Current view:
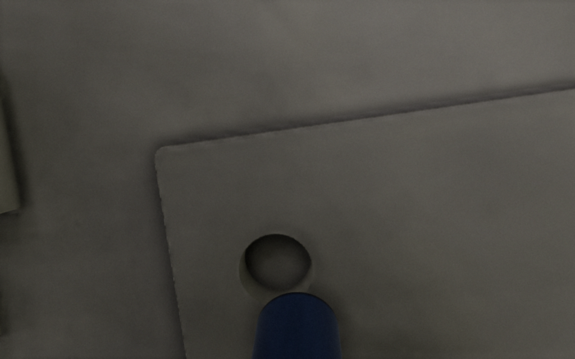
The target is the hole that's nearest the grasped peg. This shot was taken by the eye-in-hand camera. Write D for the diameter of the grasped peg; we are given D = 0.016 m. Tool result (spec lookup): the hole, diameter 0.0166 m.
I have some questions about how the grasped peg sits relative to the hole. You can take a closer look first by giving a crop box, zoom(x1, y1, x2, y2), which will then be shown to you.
zoom(210, 149, 420, 359)
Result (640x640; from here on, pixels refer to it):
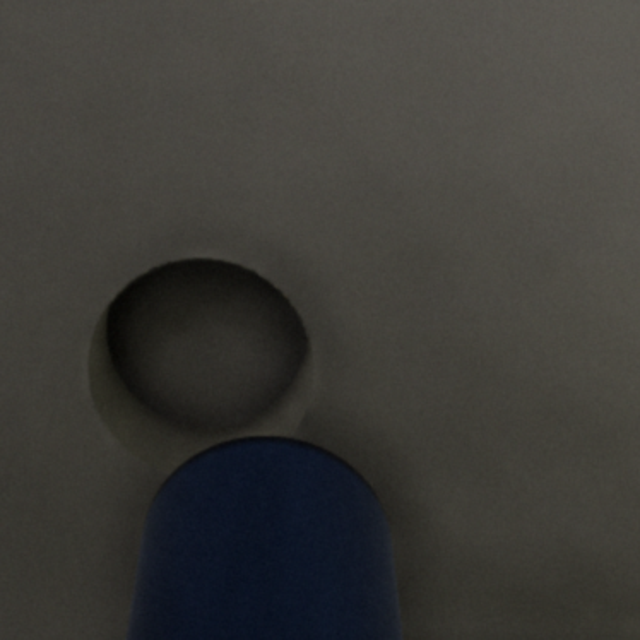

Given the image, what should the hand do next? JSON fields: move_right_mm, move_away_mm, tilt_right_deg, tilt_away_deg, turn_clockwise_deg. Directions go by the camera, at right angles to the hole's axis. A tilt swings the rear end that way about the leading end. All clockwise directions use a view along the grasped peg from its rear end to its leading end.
{"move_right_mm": -5.4, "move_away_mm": -6.1, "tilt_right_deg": 0, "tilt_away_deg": -11, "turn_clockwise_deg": 0}

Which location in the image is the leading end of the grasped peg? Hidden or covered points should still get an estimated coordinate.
x=266, y=544

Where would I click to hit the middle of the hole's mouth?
x=200, y=369

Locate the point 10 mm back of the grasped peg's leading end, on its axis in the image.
x=264, y=636

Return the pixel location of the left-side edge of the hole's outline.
x=88, y=360

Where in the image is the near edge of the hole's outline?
x=208, y=258

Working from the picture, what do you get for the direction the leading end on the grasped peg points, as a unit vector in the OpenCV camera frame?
[0.03, -0.28, 0.96]

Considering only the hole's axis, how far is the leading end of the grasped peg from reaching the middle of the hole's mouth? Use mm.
Hard to tell when looking along the axis: roughly 14 to 28 mm. A side view would help.

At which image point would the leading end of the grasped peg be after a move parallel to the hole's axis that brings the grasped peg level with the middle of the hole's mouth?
x=266, y=453
